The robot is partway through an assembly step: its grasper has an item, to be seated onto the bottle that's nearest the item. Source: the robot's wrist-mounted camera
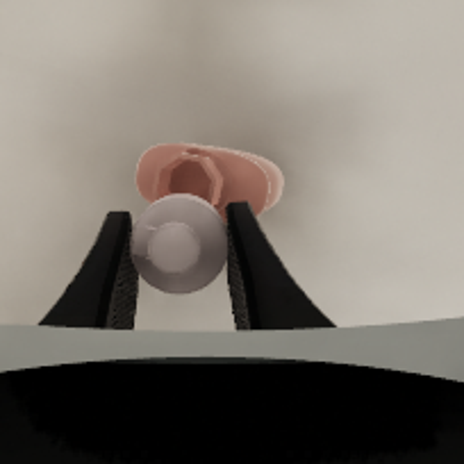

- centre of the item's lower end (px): (181, 238)
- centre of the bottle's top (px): (183, 185)
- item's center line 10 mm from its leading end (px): (179, 244)
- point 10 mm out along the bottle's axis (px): (175, 186)
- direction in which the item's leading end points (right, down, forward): [0.12, -0.03, 0.99]

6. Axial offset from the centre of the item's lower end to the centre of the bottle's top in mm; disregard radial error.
Unclear when looking along the axis: about 0 to 15 mm. A side view would settle it.
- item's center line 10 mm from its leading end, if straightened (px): (172, 243)
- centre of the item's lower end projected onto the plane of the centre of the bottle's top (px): (190, 232)
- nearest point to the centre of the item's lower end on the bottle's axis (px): (174, 187)

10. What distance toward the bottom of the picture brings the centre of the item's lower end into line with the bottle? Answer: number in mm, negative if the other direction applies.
-14.3

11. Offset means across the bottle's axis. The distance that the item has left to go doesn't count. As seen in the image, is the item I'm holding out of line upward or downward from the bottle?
downward

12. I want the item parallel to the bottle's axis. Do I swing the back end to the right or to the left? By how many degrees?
11 deg left

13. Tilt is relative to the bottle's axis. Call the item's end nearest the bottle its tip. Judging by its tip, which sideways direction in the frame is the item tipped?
Left
